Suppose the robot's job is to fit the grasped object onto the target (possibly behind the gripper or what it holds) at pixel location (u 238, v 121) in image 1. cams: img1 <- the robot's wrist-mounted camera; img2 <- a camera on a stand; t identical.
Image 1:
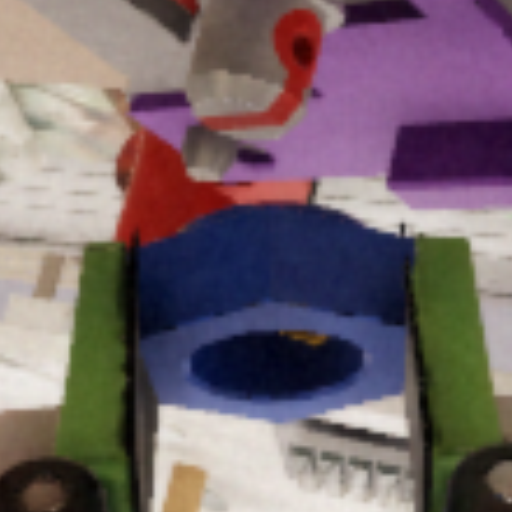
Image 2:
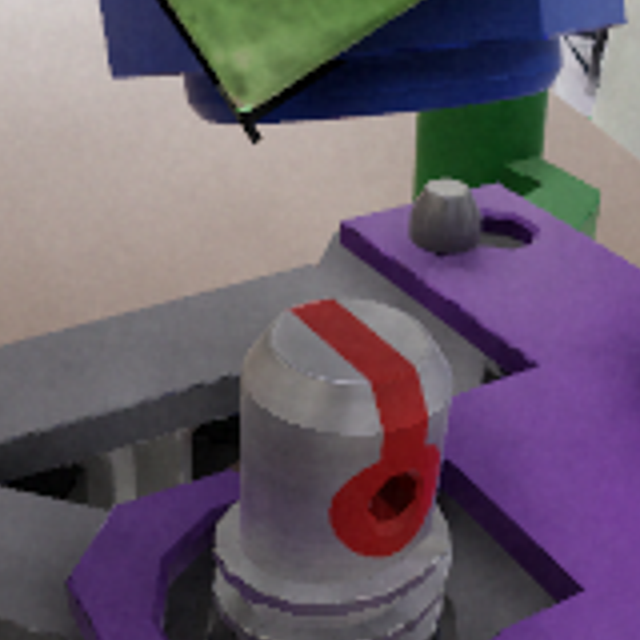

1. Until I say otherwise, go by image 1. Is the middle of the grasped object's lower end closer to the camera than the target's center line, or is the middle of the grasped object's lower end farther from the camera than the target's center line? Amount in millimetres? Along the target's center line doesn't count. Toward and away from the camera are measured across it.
farther, 1 mm
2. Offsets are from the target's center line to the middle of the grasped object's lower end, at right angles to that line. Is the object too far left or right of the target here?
right
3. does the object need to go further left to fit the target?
yes
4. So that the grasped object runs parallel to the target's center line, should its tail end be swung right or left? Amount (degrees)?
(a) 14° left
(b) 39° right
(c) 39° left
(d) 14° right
a
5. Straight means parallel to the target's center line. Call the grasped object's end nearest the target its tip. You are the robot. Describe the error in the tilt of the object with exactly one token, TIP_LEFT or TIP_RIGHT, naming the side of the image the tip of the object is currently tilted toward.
TIP_LEFT
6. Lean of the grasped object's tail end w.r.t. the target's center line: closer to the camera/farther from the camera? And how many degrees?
closer, 10°
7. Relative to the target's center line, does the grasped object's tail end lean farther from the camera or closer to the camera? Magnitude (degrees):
closer, 10°
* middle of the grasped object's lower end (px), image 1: [272, 249]
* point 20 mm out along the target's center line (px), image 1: [201, 266]
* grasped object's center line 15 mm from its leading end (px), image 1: [276, 360]
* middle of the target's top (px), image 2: [349, 336]
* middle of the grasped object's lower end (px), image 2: [377, 100]
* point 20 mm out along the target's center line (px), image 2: [359, 73]
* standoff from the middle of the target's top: 15 mm
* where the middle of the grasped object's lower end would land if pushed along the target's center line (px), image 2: [369, 285]
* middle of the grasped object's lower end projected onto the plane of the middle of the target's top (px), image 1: [300, 138]
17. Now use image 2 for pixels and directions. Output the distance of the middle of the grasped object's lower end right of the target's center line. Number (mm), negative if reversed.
+1
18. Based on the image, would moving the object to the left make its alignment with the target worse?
No
